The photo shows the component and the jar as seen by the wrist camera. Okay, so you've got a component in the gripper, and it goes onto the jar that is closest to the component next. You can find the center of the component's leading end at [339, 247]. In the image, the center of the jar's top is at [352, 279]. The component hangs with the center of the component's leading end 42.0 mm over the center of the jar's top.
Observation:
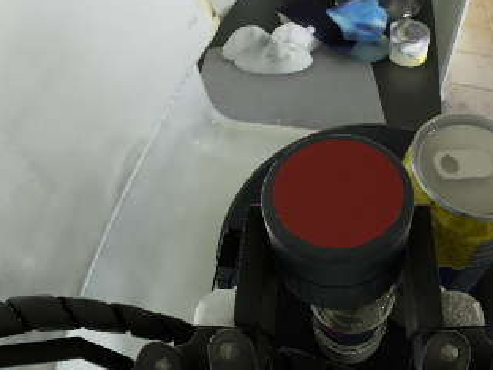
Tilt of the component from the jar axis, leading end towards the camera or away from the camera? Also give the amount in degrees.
0 degrees
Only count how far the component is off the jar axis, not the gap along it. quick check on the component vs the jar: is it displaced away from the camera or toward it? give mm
toward the camera, 4.9 mm
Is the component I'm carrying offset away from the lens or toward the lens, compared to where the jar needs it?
It's offset toward the lens.
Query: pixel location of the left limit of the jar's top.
[314, 278]
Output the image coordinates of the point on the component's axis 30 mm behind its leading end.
[338, 197]
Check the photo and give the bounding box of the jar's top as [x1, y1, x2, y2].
[314, 245, 390, 316]
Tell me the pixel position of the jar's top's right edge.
[391, 280]
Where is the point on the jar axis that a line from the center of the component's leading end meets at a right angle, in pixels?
[355, 234]
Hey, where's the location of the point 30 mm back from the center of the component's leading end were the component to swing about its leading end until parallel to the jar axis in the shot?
[338, 197]
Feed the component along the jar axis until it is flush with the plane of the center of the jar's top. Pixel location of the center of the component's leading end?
[340, 290]
